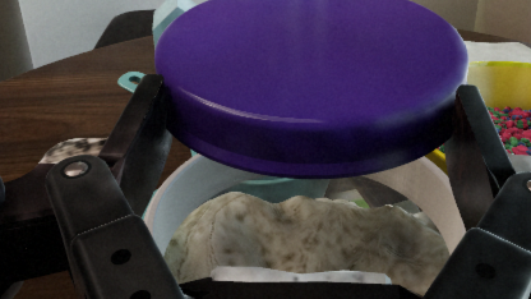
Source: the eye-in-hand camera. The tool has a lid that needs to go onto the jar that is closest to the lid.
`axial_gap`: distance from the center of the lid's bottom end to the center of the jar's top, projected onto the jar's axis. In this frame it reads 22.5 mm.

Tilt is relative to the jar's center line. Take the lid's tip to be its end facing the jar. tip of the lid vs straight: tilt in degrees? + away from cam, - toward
+4°
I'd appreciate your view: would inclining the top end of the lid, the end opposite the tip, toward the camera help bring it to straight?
No
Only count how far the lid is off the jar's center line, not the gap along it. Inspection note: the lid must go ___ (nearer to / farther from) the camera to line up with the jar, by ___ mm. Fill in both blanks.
Nearer to, 32 mm
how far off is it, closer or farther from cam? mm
farther, 32 mm
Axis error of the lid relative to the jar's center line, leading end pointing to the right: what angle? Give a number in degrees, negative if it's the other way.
0
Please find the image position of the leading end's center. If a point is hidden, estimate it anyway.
[310, 78]
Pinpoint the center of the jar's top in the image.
[308, 203]
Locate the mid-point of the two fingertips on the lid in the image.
[309, 92]
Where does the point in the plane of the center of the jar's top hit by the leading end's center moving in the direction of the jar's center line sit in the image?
[309, 141]
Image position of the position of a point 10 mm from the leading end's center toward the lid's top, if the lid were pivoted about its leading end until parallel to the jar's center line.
[311, 49]
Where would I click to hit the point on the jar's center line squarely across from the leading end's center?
[310, 133]
